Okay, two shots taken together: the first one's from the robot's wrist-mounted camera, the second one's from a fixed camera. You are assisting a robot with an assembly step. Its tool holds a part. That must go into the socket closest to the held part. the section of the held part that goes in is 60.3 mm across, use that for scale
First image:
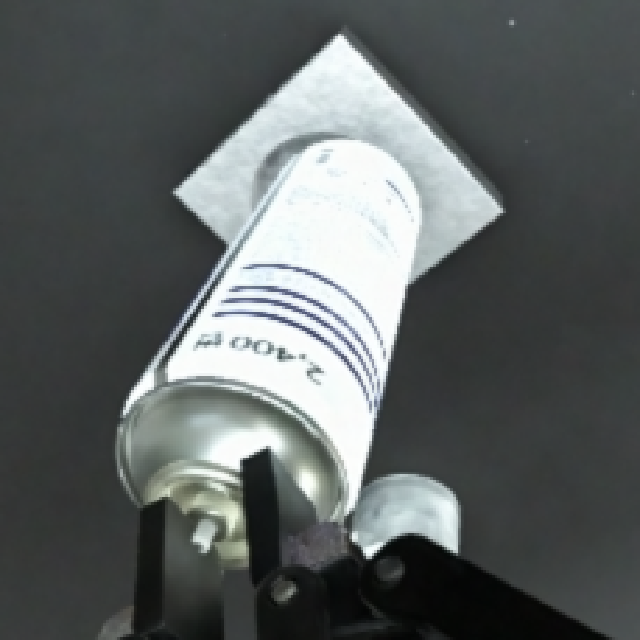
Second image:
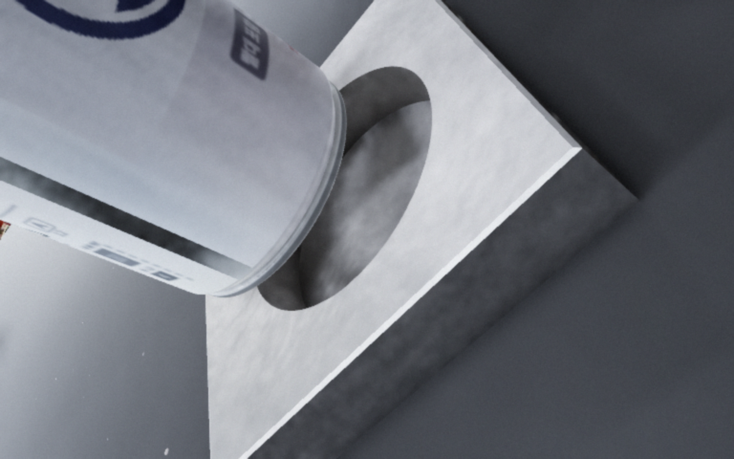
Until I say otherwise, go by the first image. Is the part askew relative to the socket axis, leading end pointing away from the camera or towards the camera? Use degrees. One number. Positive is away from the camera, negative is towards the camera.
0
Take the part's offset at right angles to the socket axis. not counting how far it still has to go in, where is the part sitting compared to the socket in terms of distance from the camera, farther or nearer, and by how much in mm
nearer, 7 mm
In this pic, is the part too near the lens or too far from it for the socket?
Too near
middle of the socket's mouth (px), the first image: (324, 204)
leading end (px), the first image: (347, 206)
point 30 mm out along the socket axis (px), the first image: (314, 235)
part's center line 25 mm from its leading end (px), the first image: (336, 232)
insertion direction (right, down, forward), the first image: [0.17, -0.46, 0.87]
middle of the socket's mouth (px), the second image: (331, 183)
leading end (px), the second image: (263, 184)
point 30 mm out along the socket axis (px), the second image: (224, 119)
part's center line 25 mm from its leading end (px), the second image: (171, 133)
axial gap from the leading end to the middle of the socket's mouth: 11 mm
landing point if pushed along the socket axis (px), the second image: (300, 204)
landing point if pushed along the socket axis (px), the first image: (350, 195)
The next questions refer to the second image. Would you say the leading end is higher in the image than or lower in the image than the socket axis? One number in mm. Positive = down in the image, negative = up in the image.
8
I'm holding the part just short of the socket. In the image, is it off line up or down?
down
